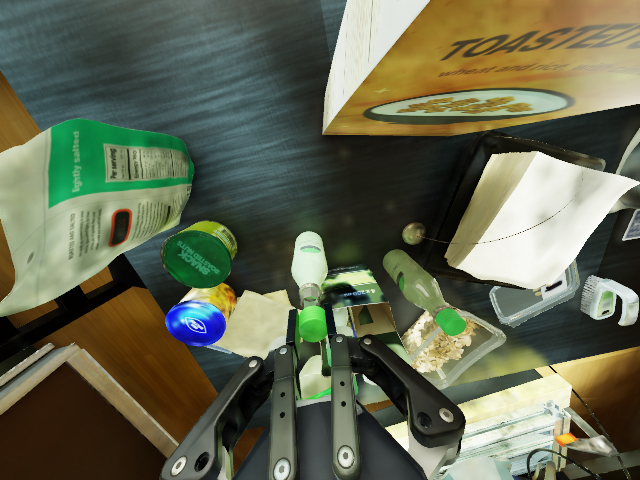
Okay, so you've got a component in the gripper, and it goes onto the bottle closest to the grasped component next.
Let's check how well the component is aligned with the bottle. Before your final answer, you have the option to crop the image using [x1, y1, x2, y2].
[270, 260, 370, 360]
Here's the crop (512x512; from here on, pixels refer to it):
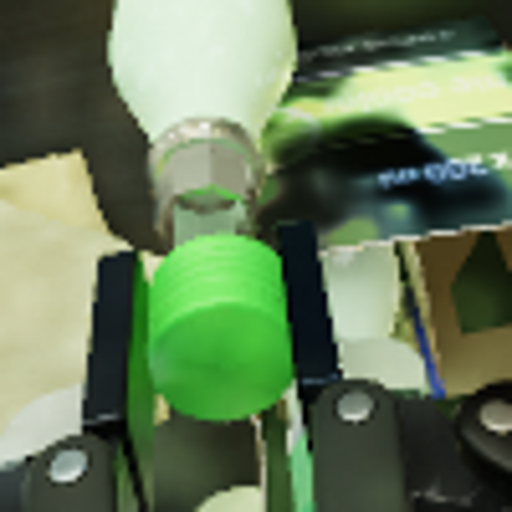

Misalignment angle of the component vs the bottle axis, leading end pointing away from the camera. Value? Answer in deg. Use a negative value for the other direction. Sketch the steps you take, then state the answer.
If it were straight, the component would be seen about 43° from end-on
It's seen about 41° from end-on
Its back end leans 43 - 41 = 2° closer to the camera, so its leading end points farther from the camera
=> 2

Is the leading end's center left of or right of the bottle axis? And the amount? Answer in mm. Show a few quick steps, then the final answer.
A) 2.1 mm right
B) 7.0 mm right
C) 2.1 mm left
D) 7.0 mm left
Leading end at (220, 287), bottle at (207, 228)
Gap along the axis ≈ 18.9 mm
Pushed straight on, it lands at (218, 218)
Its miss has a component of 10.9 px right
Scale that way ≈ 5.07 px/mm
Offset = 10.9 / 5.07 = 2.1 mm
=> A

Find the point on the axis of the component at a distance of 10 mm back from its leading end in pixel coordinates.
(222, 329)

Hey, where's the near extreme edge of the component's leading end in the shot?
(219, 229)

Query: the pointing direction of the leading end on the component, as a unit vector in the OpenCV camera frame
[-0.06, -0.34, 0.94]

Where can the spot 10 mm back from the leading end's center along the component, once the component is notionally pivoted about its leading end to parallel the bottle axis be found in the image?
(222, 330)
